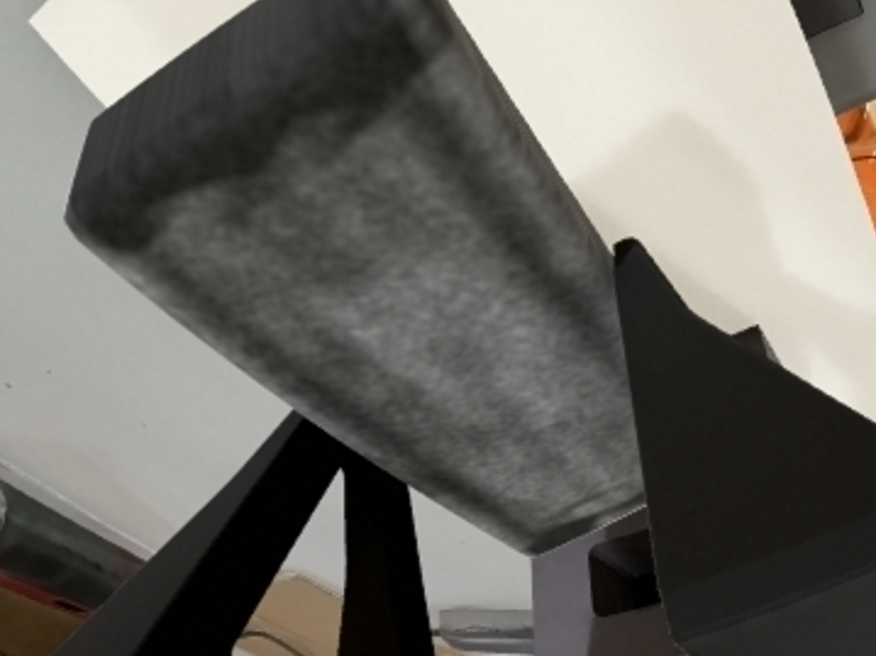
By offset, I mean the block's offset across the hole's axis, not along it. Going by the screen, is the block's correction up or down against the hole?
The correction is down on the screen.
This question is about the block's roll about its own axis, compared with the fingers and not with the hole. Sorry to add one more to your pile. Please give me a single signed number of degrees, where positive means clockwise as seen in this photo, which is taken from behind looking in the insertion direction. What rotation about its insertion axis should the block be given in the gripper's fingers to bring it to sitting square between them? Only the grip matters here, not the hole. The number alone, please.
7
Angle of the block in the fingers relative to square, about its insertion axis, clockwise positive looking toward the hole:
-7°
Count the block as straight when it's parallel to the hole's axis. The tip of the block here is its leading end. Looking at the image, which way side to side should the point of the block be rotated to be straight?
Right
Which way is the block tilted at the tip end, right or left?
Left
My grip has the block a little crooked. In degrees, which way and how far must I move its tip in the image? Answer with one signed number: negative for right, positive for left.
-5°
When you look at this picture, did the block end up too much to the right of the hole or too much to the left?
right
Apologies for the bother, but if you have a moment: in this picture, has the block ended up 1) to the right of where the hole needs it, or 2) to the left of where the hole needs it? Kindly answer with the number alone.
1
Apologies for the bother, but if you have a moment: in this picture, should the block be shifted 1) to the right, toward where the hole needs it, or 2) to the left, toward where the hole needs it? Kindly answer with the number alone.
2
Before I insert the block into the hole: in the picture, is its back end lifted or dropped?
Dropped
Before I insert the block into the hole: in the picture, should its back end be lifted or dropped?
Lifted
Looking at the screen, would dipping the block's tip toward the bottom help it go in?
Yes
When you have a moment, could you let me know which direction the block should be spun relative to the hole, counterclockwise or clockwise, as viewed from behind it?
Clockwise
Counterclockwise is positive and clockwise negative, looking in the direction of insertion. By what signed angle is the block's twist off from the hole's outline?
+12°
